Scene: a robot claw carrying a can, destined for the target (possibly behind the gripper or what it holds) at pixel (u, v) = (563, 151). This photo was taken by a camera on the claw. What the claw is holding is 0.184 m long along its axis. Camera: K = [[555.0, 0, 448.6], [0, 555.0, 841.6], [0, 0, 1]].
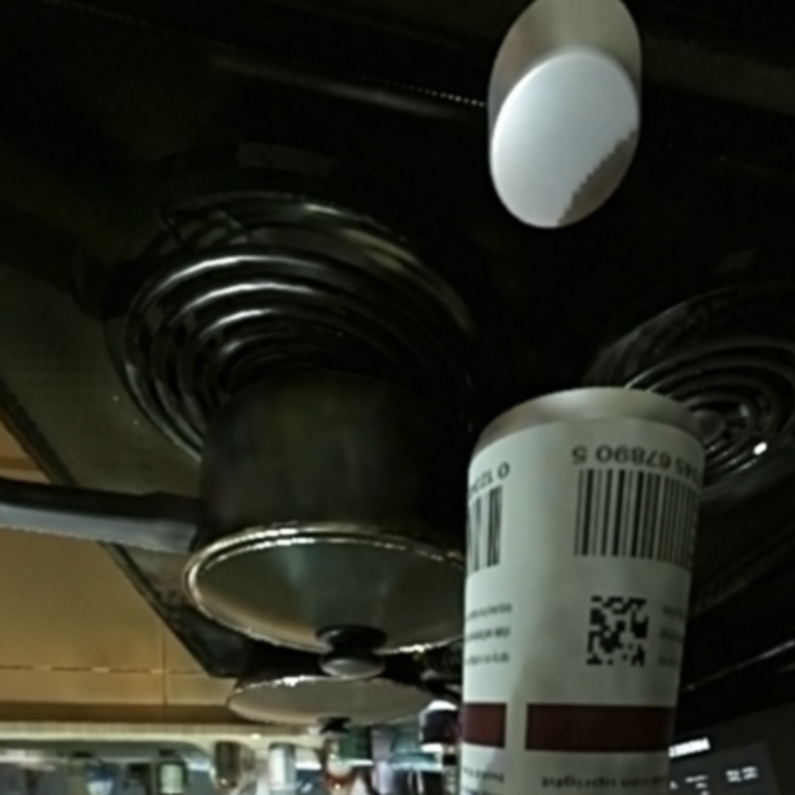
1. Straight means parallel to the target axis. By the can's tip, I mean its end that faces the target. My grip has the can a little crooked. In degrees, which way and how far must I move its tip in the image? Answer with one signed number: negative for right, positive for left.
6°
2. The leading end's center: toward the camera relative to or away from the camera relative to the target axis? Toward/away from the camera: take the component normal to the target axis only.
Away
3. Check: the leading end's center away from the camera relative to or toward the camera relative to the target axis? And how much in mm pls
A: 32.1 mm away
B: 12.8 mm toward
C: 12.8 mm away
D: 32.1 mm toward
A
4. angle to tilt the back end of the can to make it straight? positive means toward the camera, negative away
+12°
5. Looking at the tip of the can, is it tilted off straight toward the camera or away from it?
Toward
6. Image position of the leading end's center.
(583, 444)
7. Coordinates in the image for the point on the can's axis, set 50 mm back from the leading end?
(568, 669)
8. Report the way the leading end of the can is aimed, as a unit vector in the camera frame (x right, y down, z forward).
[0.02, -0.97, -0.24]
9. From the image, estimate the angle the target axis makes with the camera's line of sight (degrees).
41°
